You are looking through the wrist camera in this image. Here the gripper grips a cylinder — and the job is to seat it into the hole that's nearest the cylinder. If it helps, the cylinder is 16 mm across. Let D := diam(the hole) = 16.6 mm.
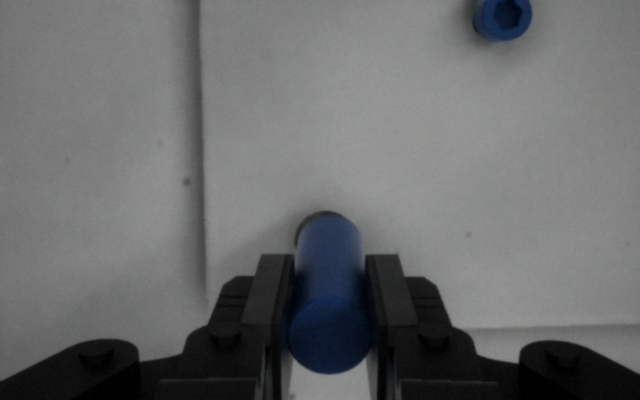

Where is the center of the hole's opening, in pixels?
(325, 242)
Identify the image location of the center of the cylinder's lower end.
(330, 244)
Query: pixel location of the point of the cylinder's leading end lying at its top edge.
(330, 213)
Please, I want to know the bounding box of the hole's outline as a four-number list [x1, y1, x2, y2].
[294, 210, 356, 272]
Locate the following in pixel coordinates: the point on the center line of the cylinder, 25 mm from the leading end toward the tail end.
(329, 283)
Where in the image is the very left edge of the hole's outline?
(293, 242)
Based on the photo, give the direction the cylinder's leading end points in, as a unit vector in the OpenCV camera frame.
[0.01, -0.28, 0.96]
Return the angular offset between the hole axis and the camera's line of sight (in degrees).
11
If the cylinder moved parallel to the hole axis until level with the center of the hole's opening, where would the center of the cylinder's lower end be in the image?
(325, 234)
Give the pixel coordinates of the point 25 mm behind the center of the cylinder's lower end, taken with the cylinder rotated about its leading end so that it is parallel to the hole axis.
(340, 265)
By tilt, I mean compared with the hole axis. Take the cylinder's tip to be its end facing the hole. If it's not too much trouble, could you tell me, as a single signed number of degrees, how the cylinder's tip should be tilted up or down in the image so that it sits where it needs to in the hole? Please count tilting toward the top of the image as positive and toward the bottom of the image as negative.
-9°
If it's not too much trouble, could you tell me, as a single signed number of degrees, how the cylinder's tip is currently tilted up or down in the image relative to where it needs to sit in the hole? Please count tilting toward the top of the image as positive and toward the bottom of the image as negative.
+9°
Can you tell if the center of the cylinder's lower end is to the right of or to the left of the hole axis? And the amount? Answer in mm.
0.1 mm left
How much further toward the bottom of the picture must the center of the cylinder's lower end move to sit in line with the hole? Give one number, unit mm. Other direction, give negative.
2.0
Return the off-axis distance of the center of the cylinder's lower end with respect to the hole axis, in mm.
2.0
